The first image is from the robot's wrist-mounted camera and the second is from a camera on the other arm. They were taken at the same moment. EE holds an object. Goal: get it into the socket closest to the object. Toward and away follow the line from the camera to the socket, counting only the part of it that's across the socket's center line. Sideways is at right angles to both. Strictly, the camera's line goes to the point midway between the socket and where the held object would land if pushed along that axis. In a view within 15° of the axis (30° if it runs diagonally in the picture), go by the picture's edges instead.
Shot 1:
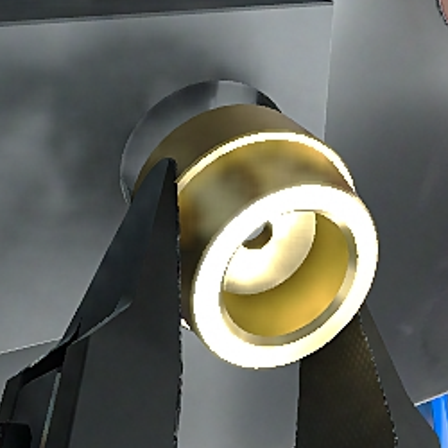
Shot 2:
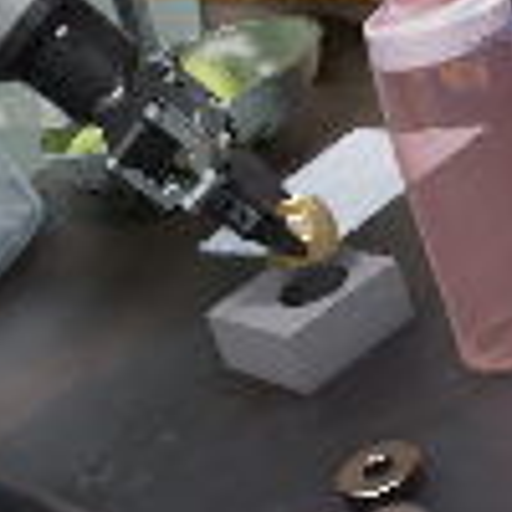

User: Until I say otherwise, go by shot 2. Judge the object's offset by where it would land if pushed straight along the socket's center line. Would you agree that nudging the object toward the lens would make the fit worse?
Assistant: No
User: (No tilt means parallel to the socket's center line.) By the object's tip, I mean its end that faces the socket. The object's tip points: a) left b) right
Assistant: a
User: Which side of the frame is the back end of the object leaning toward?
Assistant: Right
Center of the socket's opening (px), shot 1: [210, 164]
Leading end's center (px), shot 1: [230, 199]
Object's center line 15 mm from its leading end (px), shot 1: [260, 238]
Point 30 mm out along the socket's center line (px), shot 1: [257, 240]
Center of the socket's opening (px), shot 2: [313, 286]
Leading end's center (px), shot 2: [304, 252]
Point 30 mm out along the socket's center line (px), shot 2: [297, 237]
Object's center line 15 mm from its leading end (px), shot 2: [298, 227]
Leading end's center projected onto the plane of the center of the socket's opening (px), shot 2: [315, 283]
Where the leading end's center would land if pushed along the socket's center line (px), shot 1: [203, 155]
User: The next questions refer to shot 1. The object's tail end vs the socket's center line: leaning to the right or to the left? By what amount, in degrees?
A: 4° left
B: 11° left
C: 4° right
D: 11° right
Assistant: C
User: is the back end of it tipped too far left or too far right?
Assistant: right
